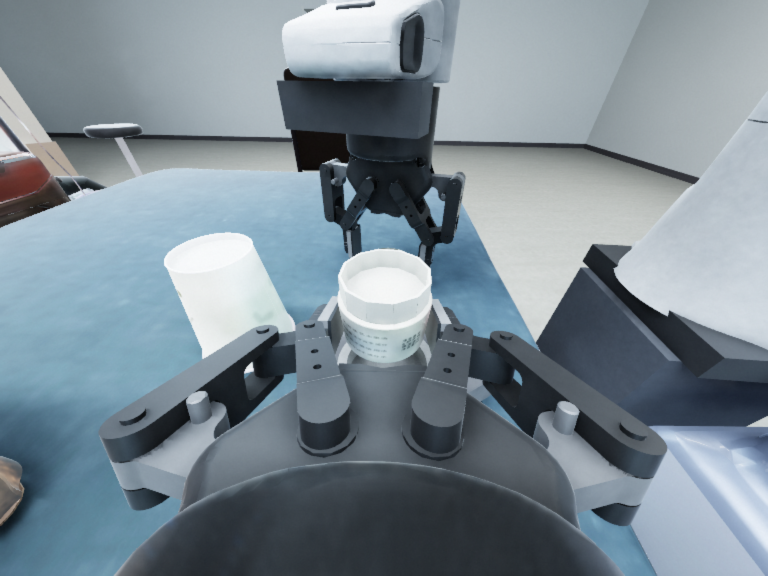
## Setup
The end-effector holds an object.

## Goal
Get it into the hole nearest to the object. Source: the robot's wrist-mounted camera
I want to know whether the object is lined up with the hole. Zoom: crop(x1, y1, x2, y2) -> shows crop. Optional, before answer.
crop(240, 220, 470, 450)
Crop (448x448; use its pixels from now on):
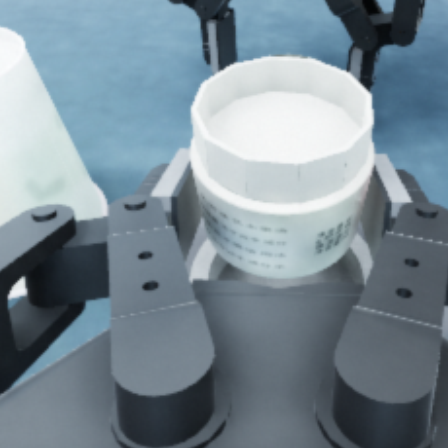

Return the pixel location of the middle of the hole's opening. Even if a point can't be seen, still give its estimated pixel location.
(286, 276)

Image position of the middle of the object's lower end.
(281, 215)

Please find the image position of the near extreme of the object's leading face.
(278, 280)

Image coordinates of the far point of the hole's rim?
(287, 217)

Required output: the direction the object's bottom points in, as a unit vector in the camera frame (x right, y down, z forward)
[-0.01, 0.78, 0.63]

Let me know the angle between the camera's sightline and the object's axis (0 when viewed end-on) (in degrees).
41°

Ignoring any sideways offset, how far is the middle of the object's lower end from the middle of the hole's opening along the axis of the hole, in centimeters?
2.6 cm

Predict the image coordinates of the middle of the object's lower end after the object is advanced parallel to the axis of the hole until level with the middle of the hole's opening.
(280, 265)

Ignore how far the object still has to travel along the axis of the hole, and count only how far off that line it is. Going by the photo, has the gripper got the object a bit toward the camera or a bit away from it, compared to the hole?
A bit away from the camera, 4 mm.

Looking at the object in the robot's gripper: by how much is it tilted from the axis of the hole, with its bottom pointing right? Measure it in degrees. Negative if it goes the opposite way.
0

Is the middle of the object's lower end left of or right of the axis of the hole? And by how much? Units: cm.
left, 0.2 cm

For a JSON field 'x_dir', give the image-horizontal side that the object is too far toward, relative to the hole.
left

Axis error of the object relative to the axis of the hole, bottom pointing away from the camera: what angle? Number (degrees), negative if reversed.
1
